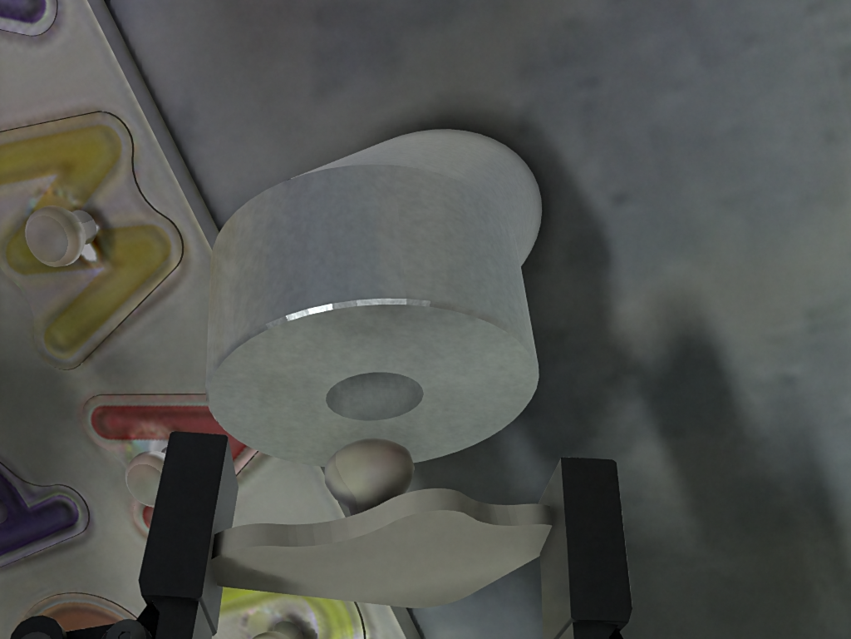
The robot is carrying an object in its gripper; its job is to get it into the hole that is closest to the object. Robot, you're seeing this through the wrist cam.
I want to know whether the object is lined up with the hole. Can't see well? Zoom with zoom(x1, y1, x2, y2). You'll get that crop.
zoom(130, 220, 540, 630)
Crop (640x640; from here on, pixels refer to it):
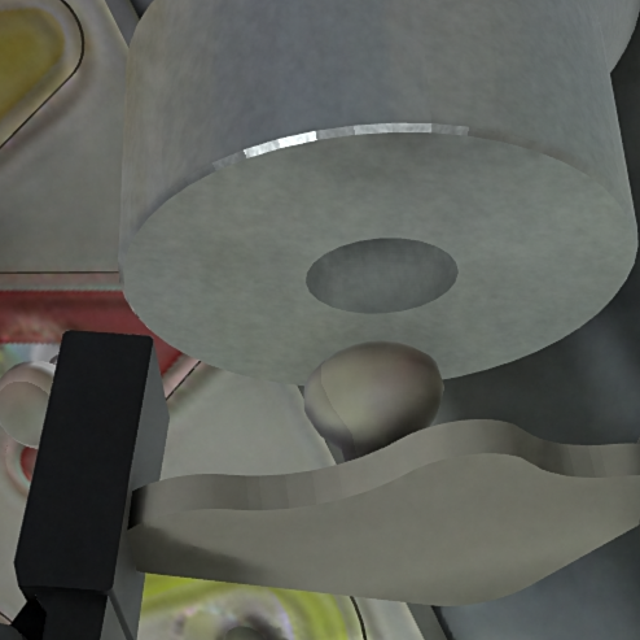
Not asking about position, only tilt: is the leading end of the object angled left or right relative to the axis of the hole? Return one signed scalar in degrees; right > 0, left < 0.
-5
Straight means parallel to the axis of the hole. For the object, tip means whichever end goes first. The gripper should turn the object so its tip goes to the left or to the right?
So the tip goes to the right.
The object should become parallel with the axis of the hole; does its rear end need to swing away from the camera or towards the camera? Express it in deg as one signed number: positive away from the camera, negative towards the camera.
1
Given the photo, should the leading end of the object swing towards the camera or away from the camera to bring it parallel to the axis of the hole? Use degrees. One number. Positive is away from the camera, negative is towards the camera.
-1
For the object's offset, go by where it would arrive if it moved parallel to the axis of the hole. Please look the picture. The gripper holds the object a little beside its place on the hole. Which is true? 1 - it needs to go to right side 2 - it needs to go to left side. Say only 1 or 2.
1
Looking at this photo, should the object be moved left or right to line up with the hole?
It should be moved right.
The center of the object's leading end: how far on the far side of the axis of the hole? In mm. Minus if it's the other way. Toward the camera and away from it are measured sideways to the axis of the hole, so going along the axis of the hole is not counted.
-7.9
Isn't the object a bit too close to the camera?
Yes
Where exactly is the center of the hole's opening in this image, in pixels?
x=382, y=277
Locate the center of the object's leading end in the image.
x=367, y=358
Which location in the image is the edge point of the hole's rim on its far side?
x=384, y=313
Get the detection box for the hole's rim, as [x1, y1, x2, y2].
[305, 238, 458, 313]
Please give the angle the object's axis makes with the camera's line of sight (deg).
62°
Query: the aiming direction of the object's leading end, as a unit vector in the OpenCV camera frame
[-0.18, -0.80, 0.57]
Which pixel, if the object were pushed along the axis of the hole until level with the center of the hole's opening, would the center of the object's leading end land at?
x=360, y=237
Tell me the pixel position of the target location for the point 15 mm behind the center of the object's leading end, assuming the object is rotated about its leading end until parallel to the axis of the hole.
x=377, y=517
